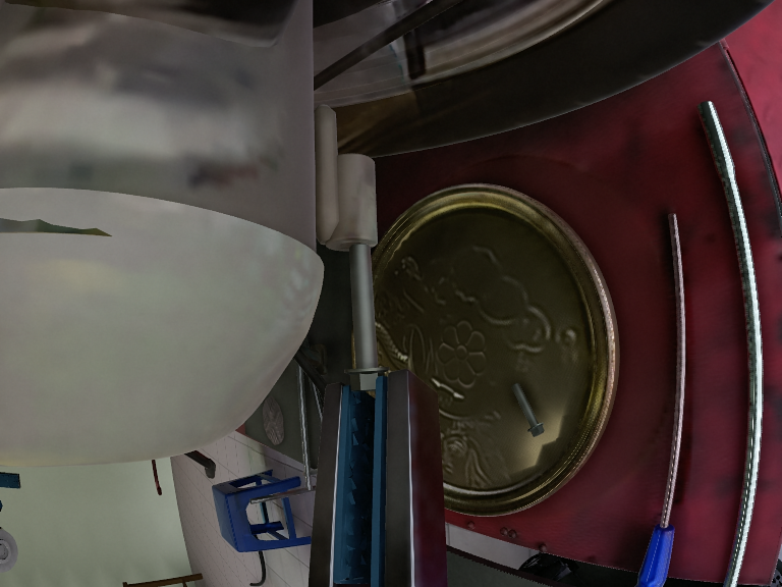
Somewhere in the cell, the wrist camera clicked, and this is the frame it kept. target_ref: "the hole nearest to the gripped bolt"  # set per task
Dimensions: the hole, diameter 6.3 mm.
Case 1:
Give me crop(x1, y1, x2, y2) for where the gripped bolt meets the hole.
crop(280, 210, 450, 380)
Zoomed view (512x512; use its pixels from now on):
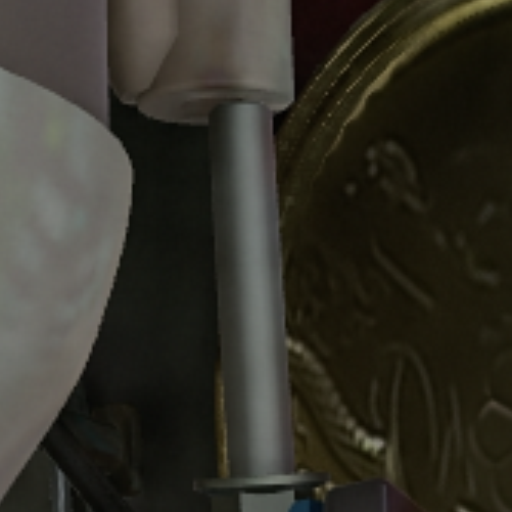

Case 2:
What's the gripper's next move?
Swing the gripped bolt's rear end 5° further from the camera, pivoting on its leading end. Move the gripped bolt 2 mm to the left and 3 mm further from the camera. Then guide it straight in.

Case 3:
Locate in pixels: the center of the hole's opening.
(215, 107)

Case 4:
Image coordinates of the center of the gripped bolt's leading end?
(239, 108)

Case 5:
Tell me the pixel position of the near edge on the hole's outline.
(214, 98)

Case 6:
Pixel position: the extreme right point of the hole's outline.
(249, 105)

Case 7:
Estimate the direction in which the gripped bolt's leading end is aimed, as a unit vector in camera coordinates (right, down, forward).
[-0.07, -0.98, 0.21]

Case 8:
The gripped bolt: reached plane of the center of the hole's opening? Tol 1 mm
yes

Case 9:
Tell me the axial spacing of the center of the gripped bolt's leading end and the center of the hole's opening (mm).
1 mm

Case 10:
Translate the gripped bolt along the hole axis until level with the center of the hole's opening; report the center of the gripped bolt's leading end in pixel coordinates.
(239, 98)
